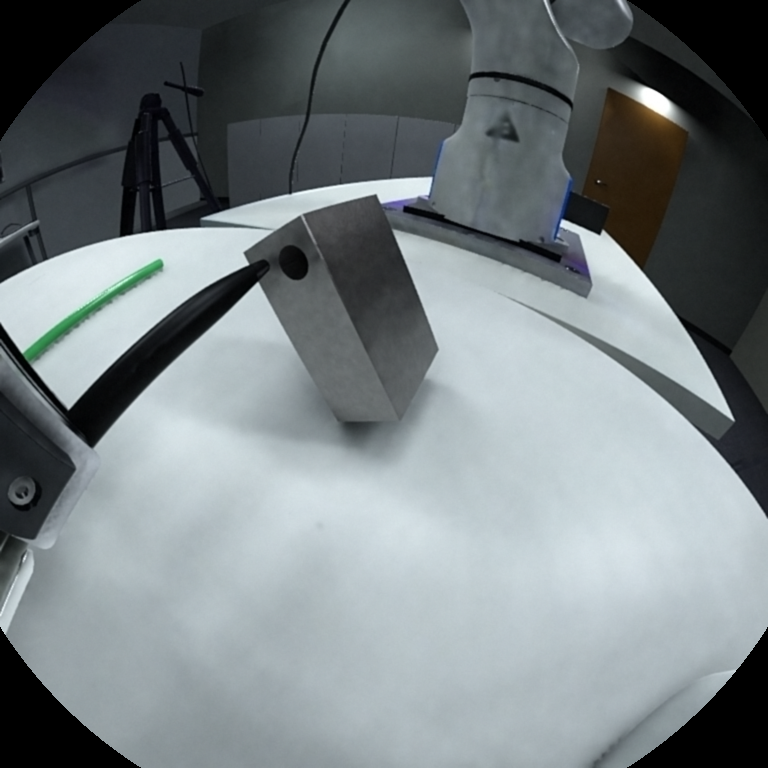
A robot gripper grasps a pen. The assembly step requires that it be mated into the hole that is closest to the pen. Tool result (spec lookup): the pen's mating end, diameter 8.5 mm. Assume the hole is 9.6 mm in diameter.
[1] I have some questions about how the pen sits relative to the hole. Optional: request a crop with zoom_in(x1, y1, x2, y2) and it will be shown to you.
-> zoom_in(150, 170, 320, 340)
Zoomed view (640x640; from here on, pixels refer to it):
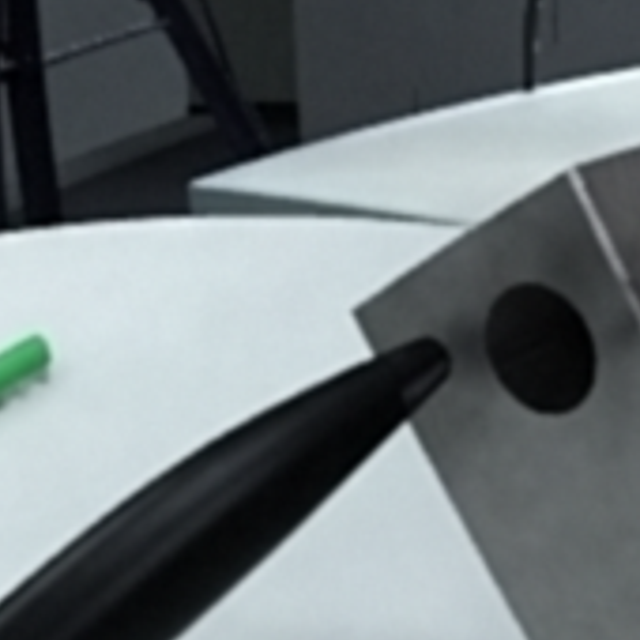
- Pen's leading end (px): (435, 356)
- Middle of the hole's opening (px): (538, 350)
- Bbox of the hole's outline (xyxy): [484, 282, 596, 415]
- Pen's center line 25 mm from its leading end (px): (165, 557)
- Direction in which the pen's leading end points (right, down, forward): [0.42, -0.67, 0.61]
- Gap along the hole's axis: 0.0015 m
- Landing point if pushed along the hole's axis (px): (449, 349)
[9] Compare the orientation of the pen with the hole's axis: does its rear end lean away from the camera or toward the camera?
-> Away
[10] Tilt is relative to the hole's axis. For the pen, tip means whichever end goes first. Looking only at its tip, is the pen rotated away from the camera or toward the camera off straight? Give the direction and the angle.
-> Toward the camera, 3.4°
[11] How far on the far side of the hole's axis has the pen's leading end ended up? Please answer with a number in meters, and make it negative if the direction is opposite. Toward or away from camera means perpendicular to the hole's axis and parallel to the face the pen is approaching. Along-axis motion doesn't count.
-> 0.0078
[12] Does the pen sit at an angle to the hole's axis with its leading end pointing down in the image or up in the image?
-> Up
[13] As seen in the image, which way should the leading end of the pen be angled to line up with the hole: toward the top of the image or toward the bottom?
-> bottom
